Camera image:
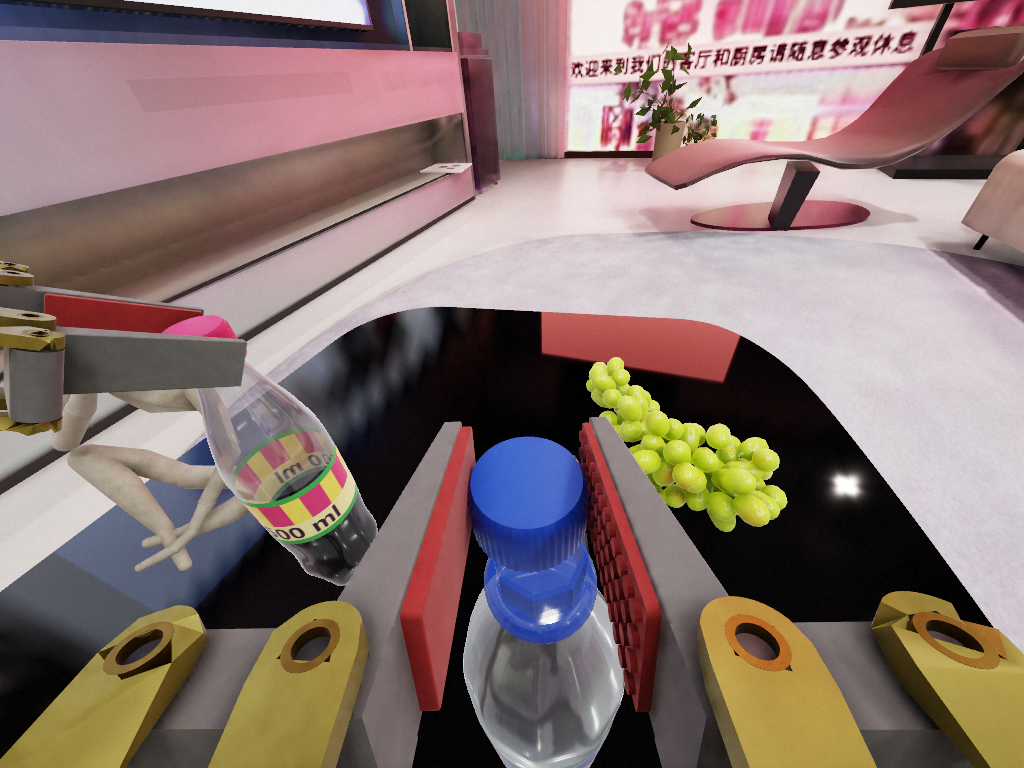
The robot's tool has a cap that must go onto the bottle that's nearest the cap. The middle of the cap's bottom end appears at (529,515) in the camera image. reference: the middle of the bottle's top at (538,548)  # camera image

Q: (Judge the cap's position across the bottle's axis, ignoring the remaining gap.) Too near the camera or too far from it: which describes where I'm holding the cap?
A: Too far from it.
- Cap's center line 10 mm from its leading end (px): (527,492)
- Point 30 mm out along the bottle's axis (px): (535,477)
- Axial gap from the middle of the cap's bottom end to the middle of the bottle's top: 3.2 mm
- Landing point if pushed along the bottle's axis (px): (529,521)
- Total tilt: 1°
